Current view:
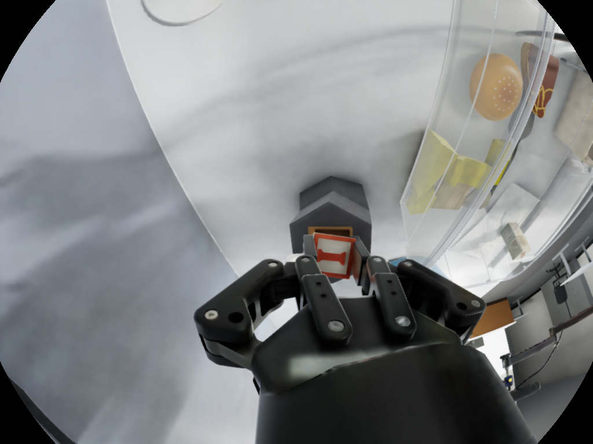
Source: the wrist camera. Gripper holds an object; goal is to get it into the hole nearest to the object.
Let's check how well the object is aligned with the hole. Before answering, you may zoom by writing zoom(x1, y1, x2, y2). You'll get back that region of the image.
zoom(290, 200, 390, 300)
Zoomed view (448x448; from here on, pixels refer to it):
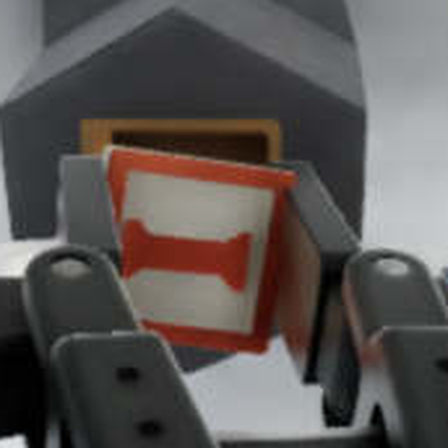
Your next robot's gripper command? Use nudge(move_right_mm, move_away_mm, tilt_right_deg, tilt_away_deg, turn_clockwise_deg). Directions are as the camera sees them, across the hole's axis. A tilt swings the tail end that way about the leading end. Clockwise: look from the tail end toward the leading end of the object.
nudge(0.5, -0.2, -7, 27, -10)
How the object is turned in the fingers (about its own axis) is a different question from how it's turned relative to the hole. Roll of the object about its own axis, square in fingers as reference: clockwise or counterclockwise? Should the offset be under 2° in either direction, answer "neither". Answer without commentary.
clockwise
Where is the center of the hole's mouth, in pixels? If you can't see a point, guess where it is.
[181, 209]
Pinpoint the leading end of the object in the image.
[172, 235]
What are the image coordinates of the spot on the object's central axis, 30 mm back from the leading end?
[190, 250]
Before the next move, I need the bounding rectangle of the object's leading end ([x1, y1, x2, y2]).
[78, 144, 263, 323]
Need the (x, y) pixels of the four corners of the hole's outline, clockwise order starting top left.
[90, 130], [267, 131], [267, 284], [102, 278]
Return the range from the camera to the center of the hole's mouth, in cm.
19.9 cm
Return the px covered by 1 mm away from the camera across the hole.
4.5
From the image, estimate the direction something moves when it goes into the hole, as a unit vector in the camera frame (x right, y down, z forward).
[0.25, -0.36, 0.90]
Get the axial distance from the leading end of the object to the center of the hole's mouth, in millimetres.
10.5 mm
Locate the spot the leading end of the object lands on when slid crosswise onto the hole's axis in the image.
[174, 235]
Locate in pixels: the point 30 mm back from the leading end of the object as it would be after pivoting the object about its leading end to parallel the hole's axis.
[147, 323]
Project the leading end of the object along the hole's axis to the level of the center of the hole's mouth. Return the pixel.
[178, 209]
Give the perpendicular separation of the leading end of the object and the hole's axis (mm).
0.5 mm
